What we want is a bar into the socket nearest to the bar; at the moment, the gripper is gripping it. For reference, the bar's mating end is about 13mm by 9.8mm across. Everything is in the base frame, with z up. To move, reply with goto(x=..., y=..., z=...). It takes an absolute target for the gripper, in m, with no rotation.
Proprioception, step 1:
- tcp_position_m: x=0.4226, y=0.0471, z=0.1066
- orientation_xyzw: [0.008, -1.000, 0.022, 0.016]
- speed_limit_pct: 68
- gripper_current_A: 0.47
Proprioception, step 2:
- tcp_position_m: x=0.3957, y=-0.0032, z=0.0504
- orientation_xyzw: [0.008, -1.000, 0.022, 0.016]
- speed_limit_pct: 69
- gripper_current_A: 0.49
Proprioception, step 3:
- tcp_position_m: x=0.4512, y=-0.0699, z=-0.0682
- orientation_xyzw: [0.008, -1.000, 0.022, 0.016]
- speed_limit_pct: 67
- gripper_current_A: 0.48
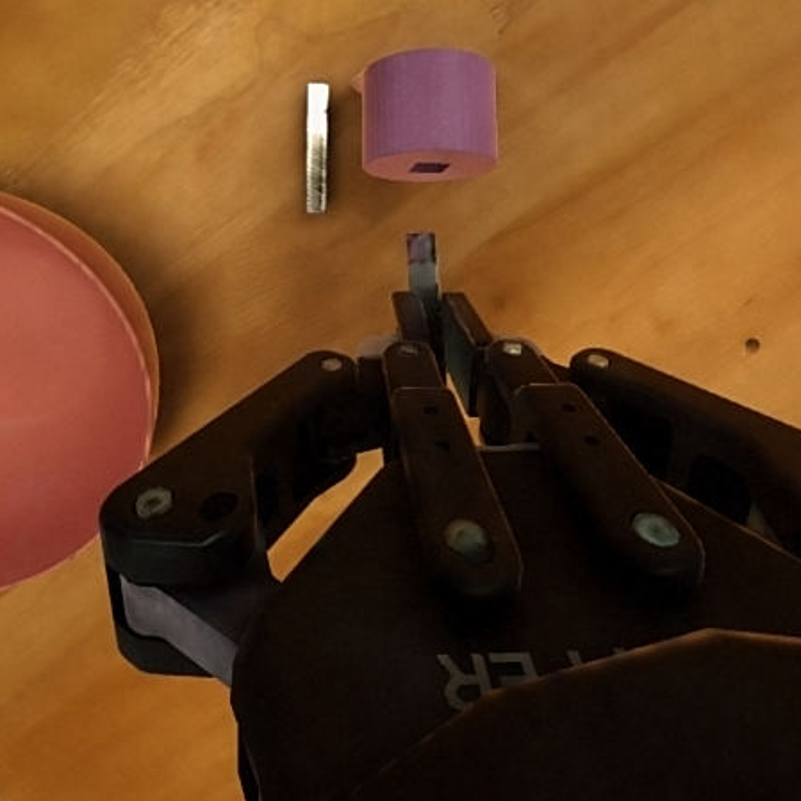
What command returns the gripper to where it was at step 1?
goto(x=0.4226, y=0.0471, z=0.1066)
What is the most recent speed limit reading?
67%
